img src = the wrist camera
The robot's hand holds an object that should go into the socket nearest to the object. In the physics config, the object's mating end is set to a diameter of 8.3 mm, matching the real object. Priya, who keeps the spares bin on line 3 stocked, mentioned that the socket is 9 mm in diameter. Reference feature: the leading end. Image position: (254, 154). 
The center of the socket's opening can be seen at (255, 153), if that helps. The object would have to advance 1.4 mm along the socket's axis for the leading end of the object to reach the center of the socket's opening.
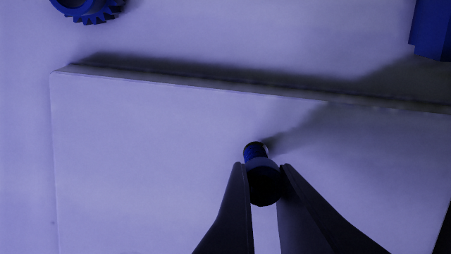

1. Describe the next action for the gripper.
Swing the object's tail end 2 degrees left and 4 degrees farther from the camera, pivoting on its leading end. Then slide it straight in.
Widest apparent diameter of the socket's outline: 25 px
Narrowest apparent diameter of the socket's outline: 22 px
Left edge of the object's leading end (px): (243, 155)
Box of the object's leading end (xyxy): [243, 143, 266, 165]
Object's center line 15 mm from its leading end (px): (258, 170)
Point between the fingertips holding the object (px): (258, 170)
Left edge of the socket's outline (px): (243, 154)
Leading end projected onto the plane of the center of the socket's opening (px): (254, 152)
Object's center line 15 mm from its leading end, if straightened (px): (256, 173)
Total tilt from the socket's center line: 5 degrees
